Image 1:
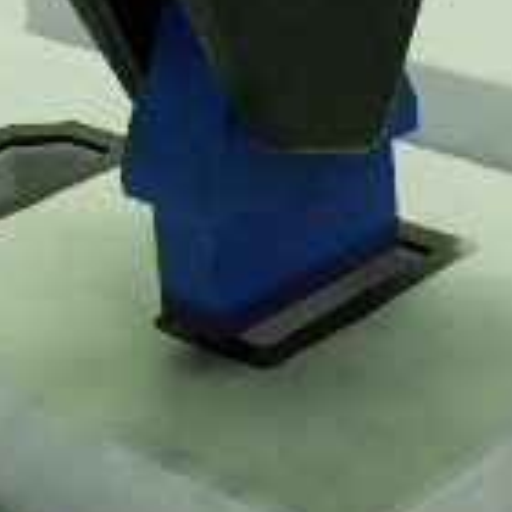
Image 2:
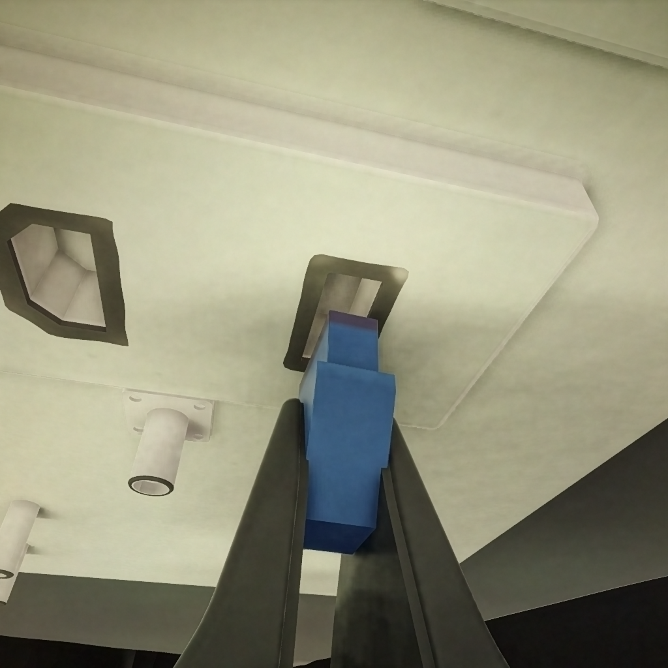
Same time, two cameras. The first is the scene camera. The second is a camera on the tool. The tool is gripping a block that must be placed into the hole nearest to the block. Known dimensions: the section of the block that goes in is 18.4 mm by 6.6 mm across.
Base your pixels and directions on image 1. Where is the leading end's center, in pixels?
(284, 280)

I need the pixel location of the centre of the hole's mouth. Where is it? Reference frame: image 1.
(318, 283)

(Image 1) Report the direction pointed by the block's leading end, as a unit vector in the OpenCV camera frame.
[0.07, 0.98, 0.21]

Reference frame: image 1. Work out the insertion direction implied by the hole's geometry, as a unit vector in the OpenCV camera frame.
[0.05, 0.98, 0.21]

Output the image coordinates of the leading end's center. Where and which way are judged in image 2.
(335, 355)

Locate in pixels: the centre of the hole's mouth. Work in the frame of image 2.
(338, 325)

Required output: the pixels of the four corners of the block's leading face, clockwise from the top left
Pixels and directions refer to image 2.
(329, 309), (377, 319), (339, 392), (299, 385)

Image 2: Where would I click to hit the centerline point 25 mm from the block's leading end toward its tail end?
(328, 531)

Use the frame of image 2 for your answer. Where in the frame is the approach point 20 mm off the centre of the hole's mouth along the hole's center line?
(336, 456)

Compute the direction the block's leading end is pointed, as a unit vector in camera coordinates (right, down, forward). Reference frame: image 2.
[0.03, -0.77, 0.64]

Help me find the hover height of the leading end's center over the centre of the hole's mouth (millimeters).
2.1 mm

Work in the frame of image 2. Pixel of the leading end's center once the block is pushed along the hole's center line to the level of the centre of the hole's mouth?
(335, 344)

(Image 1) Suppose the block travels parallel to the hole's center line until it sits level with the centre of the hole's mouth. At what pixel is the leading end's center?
(286, 306)

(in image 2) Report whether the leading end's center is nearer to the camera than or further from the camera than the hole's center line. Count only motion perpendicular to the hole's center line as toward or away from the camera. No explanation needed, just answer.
Further

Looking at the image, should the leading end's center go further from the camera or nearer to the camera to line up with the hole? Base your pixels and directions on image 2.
Nearer

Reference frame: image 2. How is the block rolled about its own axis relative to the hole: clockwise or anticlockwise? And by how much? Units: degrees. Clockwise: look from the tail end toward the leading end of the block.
Clockwise, 2°

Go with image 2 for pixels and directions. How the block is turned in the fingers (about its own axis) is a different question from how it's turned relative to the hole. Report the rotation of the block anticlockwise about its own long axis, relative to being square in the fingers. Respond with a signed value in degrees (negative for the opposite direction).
-2

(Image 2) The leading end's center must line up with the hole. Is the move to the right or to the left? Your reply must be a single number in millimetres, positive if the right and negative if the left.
+0.4

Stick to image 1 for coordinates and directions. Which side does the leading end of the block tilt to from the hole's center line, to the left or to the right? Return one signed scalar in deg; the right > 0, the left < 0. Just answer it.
+1
